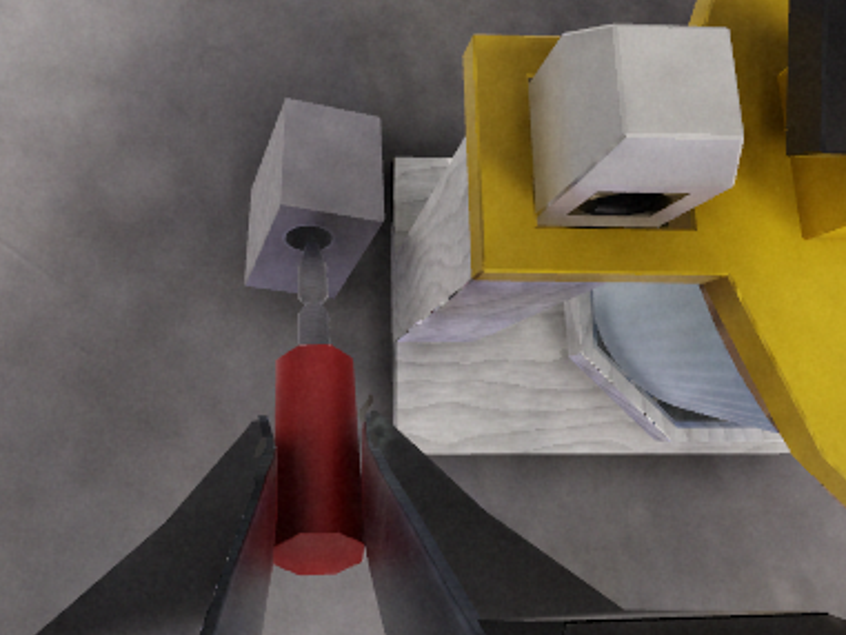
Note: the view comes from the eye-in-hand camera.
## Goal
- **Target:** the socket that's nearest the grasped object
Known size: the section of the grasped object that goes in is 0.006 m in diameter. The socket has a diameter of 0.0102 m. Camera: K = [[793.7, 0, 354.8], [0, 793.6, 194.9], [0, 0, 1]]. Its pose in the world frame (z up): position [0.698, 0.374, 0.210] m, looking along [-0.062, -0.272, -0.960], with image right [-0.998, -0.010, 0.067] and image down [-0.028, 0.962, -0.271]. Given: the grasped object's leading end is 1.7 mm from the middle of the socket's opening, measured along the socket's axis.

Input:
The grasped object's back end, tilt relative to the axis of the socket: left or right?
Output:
right
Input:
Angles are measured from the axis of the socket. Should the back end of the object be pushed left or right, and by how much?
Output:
Left, 2°
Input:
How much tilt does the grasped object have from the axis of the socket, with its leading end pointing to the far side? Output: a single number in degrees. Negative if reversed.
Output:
14
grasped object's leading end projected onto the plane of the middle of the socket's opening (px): (312, 238)
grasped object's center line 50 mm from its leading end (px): (316, 454)
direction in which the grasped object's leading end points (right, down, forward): [-0.06, -0.66, 0.75]
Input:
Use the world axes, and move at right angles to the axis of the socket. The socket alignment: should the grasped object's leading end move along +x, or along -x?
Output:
+x
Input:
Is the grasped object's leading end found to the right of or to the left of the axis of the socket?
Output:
right
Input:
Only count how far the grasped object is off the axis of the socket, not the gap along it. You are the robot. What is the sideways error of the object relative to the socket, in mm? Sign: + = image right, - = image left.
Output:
+1 mm
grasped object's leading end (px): (312, 245)
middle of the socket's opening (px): (308, 238)
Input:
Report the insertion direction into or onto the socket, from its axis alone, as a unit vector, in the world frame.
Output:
[0.00, -0.94, -0.34]
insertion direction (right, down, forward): [-0.01, -0.81, 0.58]
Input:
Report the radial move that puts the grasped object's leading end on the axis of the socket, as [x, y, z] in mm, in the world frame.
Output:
[0.7, 0.1, -0.2]
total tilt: 14 degrees
